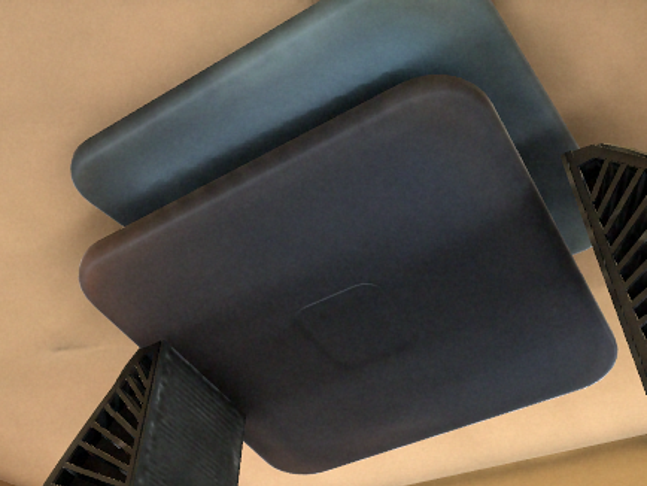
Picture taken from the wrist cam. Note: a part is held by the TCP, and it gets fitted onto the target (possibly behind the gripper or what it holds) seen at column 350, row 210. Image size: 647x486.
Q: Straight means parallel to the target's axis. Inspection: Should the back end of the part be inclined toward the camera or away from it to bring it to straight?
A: The back end should be inclined 12° away from the camera.
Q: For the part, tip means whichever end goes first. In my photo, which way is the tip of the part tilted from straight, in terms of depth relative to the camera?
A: Away from the camera
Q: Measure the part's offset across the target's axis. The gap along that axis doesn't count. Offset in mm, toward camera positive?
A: -12 mm
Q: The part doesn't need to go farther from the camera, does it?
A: No, it doesn't.
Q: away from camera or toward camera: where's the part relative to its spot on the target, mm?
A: away from camera, 12 mm
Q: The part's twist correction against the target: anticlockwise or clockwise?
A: The twist correction is anticlockwise.
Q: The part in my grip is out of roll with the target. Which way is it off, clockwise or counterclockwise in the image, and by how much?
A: Clockwise, by 3°.
